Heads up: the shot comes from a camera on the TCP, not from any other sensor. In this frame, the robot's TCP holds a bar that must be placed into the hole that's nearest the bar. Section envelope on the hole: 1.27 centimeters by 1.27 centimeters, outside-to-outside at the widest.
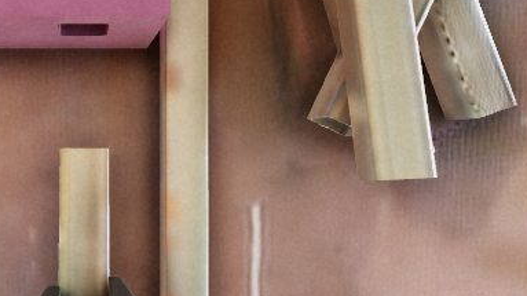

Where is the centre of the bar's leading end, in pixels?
[85, 151]
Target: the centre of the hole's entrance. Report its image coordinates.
[83, 29]
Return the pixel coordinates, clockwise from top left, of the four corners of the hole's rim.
[57, 23], [109, 23], [106, 35], [60, 35]
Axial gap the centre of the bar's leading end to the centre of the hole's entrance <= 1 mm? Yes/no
No
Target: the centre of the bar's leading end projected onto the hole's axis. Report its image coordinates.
[82, 150]
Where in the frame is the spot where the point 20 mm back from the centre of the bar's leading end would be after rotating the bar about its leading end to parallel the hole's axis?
[84, 230]
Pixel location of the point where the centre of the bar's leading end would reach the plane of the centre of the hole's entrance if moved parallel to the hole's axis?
[85, 28]
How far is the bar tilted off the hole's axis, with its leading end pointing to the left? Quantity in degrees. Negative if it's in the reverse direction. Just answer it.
0
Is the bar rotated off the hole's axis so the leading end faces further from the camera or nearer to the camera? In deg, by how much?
8 deg further
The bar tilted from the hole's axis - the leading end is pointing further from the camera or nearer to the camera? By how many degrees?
8 deg further
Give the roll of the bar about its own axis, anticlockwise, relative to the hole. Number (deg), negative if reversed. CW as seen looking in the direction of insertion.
+1
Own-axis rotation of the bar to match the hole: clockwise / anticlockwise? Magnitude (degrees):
1 deg clockwise
